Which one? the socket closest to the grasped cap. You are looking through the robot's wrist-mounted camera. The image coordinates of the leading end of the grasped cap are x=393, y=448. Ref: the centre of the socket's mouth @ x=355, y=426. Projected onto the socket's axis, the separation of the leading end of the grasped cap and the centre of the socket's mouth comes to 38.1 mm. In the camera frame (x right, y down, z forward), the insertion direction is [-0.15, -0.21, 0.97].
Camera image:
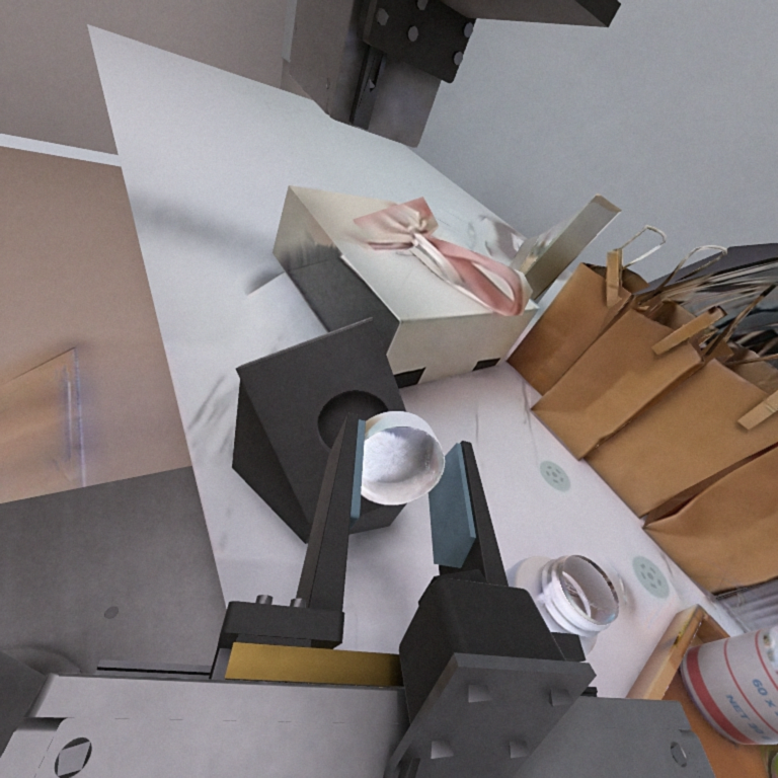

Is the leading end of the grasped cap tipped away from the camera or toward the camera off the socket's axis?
Toward
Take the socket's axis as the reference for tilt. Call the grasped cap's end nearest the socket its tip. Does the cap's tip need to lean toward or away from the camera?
It needs to lean away from the camera.
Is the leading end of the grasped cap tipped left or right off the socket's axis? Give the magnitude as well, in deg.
4° right
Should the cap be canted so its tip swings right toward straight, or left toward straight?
Left
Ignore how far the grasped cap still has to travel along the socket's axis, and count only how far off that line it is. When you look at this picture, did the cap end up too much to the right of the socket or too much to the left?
right
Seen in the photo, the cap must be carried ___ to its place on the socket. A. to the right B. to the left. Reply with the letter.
B
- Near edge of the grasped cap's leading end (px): x=382, y=412
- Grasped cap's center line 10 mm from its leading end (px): x=396, y=462
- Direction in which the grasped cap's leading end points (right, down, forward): [-0.13, -0.43, 0.90]
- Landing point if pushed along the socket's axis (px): x=381, y=422
